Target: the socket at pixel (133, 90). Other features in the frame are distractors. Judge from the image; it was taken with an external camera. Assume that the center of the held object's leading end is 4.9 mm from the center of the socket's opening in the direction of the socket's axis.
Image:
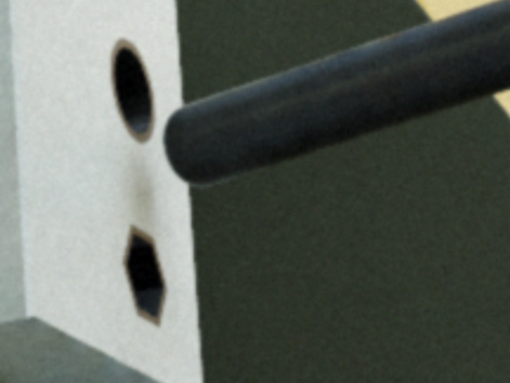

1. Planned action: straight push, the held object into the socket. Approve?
Not yet. Tilt the held object's tail end 5.6 degrees toward the bottom of the picture and 8.4 degrees further from the camera, pivoting on its leading end. Move the held object 8.3 mm toward the top of the picture and 2.7 mm further from the camera. Then push it straight in.
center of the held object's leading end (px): (176, 152)
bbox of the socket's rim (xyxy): [114, 47, 151, 134]
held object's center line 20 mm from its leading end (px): (320, 105)
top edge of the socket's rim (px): (123, 47)
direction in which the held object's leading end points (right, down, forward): [-0.83, 0.27, 0.50]
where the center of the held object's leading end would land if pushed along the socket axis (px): (139, 160)
